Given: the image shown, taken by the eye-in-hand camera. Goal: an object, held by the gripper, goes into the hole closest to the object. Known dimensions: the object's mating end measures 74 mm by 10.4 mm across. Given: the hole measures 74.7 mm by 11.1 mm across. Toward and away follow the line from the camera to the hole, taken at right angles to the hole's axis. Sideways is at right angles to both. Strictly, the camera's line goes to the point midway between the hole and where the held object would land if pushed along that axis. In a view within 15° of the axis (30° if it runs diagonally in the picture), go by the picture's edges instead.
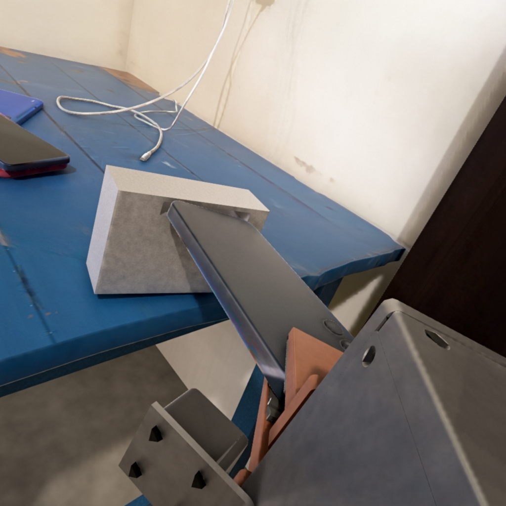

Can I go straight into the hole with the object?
No. Roll the object 8 degrees anticlockwise, as seen from its tail end. Then slide it straight in.
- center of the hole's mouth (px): (208, 214)
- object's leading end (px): (209, 215)
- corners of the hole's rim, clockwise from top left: (163, 201), (250, 213), (245, 224), (159, 215)
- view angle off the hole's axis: 38 degrees
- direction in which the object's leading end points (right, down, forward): [-0.46, -0.56, 0.69]
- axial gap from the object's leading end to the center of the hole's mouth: 3 mm
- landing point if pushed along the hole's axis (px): (207, 213)
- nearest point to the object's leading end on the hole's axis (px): (209, 215)
